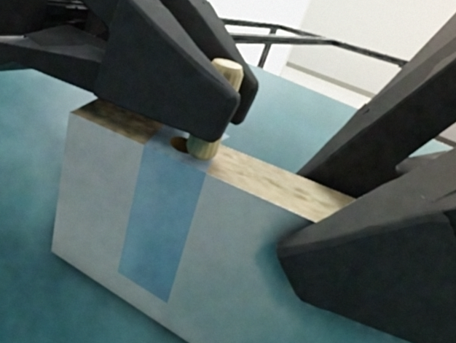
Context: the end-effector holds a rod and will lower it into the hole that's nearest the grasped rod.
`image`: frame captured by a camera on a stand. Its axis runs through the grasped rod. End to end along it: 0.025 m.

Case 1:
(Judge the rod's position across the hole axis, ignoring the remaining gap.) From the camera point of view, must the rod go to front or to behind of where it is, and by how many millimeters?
To behind, 1.9 mm

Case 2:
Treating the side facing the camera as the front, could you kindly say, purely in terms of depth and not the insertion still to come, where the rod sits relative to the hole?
In front of it

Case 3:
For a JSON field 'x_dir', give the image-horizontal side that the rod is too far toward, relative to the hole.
right

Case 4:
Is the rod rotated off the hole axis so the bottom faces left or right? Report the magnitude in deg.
Right, 0.9°

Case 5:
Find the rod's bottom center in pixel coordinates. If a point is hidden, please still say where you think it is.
(200, 153)

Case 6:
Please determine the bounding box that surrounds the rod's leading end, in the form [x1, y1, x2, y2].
[185, 144, 214, 162]

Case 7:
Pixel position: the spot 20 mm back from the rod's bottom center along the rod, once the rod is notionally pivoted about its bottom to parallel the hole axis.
(223, 82)

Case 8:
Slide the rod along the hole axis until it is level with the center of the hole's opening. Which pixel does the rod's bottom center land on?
(199, 154)

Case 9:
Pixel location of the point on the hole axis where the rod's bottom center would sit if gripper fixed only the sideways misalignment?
(184, 143)
